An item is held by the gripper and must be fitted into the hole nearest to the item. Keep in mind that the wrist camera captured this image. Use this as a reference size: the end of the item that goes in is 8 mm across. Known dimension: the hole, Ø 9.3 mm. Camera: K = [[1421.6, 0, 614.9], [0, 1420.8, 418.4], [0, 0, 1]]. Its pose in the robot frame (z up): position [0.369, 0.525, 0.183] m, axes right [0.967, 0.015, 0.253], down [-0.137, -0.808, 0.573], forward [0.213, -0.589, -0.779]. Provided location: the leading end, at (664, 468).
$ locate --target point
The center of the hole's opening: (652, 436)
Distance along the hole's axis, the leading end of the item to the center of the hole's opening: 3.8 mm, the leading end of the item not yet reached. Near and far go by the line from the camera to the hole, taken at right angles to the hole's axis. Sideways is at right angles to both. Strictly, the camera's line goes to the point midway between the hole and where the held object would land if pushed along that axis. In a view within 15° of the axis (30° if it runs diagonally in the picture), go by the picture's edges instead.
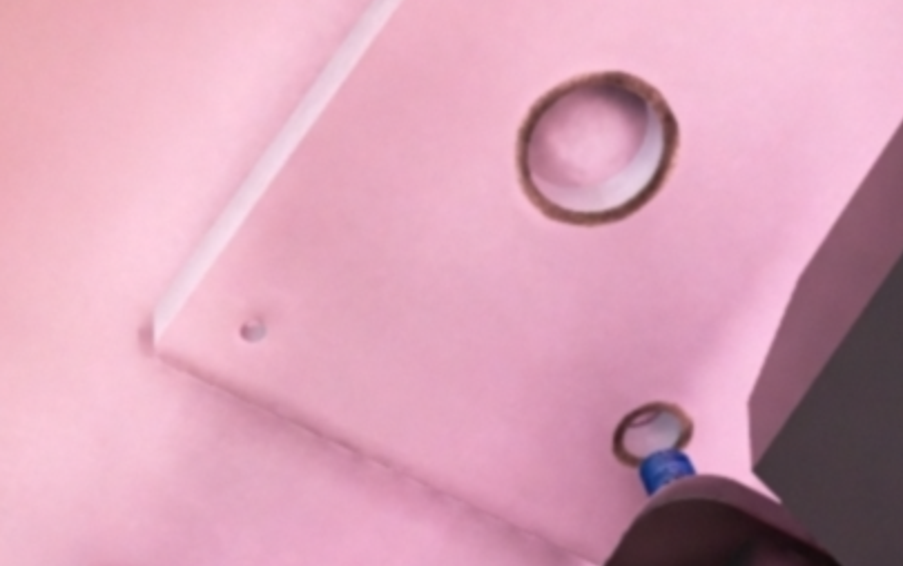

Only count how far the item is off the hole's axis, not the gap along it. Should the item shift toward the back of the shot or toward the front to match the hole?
Toward the front
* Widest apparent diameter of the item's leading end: 52 px
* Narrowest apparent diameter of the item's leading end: 39 px

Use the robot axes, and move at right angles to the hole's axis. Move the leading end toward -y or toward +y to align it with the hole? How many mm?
+y, 3.6 mm
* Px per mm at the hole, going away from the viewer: 5.0
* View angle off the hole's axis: 40°

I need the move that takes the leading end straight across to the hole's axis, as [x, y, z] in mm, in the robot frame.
[-1.0, 3.6, 0.0]

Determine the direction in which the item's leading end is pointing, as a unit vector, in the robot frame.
[0.01, 0.00, -1.00]

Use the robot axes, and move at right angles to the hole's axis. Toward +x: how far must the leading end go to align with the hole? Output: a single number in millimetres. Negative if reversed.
-1.0
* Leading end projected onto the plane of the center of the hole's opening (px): (657, 453)
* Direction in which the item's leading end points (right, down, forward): [-0.24, -0.57, 0.78]
